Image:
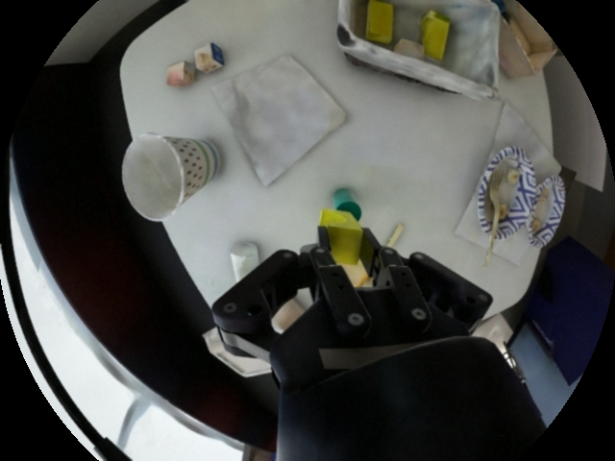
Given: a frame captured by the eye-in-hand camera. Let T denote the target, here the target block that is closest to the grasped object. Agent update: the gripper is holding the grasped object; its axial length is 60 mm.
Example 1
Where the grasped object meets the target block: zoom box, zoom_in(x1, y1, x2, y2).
zoom_in(270, 180, 380, 290)
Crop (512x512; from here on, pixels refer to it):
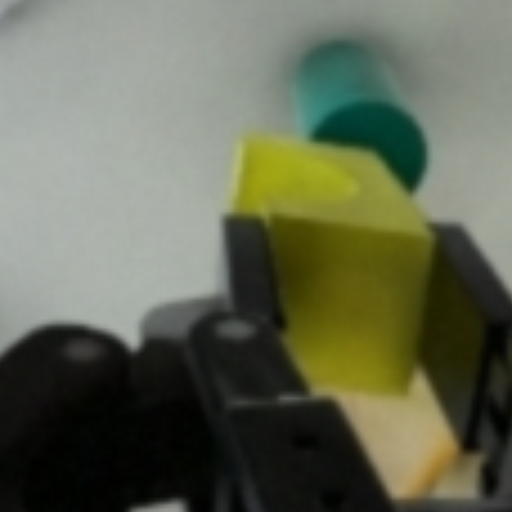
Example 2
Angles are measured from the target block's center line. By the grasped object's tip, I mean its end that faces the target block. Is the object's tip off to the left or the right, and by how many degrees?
The left, 5.1°
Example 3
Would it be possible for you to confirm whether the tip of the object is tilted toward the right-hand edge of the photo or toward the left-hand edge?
It is tilted toward the left-hand edge.
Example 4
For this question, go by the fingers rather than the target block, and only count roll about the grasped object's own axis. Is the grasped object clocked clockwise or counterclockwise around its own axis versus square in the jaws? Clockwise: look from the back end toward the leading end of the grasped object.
clockwise
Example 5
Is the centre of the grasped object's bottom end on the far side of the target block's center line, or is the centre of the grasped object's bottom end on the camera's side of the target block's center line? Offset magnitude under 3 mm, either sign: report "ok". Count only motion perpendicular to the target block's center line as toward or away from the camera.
ok
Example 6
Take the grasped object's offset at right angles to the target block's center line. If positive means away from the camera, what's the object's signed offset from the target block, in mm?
+2 mm
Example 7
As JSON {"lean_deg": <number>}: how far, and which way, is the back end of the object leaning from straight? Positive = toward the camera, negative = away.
{"lean_deg": 5.0}
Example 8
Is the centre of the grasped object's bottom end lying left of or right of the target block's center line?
left
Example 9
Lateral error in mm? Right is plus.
-17 mm
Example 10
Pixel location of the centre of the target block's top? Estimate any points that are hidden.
[366, 161]
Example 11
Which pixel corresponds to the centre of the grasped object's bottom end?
[296, 204]
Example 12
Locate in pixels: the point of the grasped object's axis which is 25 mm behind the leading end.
[312, 241]
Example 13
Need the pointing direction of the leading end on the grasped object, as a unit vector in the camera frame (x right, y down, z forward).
[-0.01, -0.32, 0.95]
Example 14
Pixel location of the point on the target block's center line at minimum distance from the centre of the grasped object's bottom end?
[372, 178]
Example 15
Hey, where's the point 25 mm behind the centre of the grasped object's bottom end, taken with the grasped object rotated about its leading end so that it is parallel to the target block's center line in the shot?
[304, 254]
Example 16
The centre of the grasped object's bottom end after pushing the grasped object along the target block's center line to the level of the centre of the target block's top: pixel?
[294, 186]
